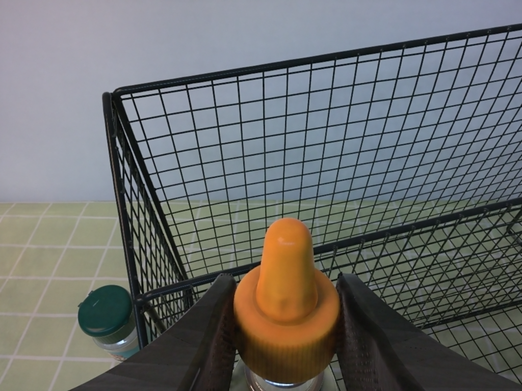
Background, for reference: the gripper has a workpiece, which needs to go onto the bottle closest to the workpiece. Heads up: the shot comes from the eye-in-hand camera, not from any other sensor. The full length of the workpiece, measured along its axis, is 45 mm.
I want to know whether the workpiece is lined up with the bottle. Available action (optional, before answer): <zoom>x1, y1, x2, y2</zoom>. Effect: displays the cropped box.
<zoom>140, 101, 430, 391</zoom>
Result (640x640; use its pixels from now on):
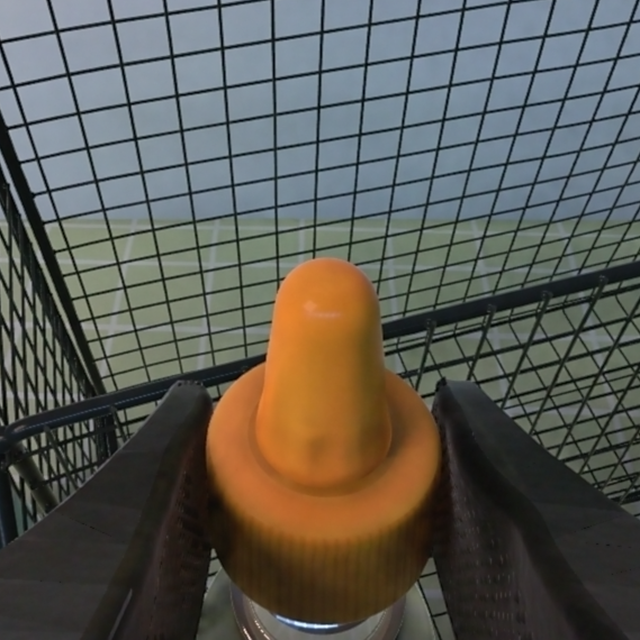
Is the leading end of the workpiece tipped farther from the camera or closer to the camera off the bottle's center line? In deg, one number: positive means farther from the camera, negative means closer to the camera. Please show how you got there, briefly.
If it were straight, the workpiece would be seen about 20° from end-on
It's seen about 33° from end-on
Its upper end leans 33 - 20 = 13° farther from the camera, so its leading end points closer to the camera
So: -13
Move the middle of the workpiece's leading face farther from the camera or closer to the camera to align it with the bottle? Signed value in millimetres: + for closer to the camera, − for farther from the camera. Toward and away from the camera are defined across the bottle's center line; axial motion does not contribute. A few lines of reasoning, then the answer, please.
Leading end at [320, 515], bottle at [318, 575]
Gap along the axis ≈ 37.7 mm
Pushed straight on, it lands at [316, 591]
Its miss has a component of 16.3 px closer to the camera
Scale that way ≈ 5.97 px/mm
Offset = 16.3 / 5.97 = 2.7 mm
So: -2.7
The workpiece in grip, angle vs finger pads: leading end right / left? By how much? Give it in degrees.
0 deg
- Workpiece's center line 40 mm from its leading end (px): [327, 304]
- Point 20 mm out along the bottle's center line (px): [320, 537]
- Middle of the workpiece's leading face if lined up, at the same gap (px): [322, 496]
